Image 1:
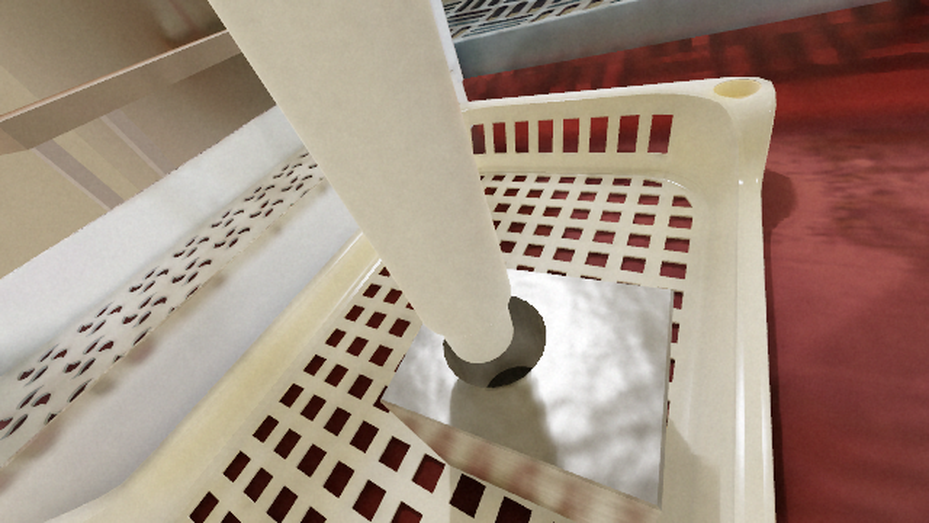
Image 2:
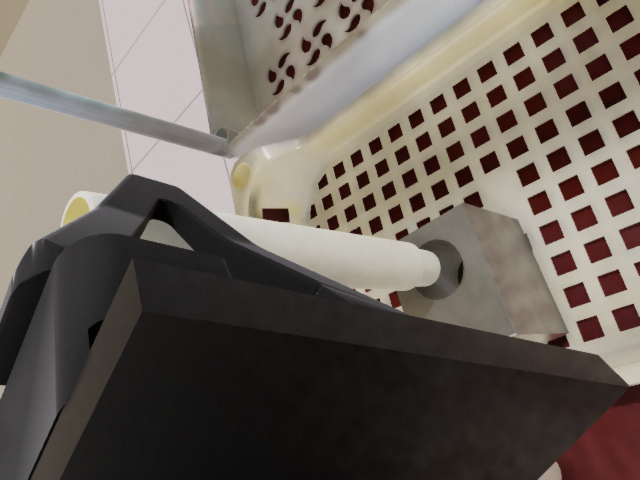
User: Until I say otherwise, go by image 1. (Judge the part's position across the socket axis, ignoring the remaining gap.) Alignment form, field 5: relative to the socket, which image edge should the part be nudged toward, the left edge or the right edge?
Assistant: Right edge

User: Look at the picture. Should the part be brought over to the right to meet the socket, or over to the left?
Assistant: right

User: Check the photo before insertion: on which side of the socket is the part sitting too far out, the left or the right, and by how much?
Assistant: The left, 2 mm

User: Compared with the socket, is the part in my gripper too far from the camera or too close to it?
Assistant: It's too close to the camera.

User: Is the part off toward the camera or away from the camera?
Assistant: toward the camera
